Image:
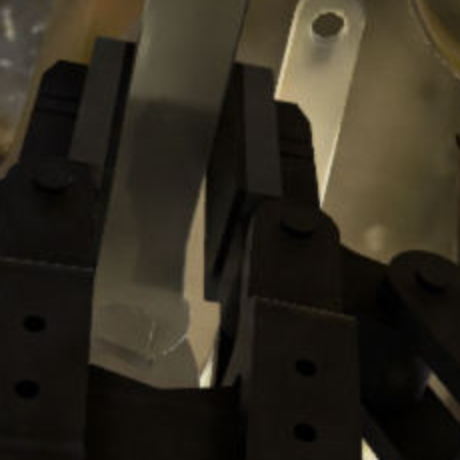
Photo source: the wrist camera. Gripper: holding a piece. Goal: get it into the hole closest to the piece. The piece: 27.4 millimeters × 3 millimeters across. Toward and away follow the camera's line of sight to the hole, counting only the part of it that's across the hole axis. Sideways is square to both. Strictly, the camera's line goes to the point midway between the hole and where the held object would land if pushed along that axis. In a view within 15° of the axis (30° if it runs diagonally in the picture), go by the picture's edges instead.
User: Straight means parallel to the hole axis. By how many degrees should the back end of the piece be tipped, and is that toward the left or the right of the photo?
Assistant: 16°, toward the right.
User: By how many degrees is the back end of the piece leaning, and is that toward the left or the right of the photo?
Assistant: 16°, toward the left.
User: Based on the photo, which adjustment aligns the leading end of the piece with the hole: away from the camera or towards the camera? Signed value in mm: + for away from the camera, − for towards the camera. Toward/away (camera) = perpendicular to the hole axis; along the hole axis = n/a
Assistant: 3.7
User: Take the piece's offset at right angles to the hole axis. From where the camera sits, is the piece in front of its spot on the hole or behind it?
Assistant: in front
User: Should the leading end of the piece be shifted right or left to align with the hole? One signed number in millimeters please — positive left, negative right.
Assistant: 4.0
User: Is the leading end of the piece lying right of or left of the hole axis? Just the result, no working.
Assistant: right
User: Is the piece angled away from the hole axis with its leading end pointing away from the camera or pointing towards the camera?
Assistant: away
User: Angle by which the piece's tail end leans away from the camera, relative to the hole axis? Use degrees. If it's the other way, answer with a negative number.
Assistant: -11
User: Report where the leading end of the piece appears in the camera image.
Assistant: [116, 348]
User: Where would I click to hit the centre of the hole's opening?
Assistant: [96, 342]
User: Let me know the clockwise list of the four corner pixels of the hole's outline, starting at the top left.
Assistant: [39, 312], [153, 359], [152, 372], [36, 325]
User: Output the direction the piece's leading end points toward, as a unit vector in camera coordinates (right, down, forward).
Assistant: [-0.18, 0.68, 0.71]
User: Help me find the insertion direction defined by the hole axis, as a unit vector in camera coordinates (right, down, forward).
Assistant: [-0.50, 0.63, 0.59]
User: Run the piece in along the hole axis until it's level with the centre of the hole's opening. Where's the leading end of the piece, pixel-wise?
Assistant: [104, 363]
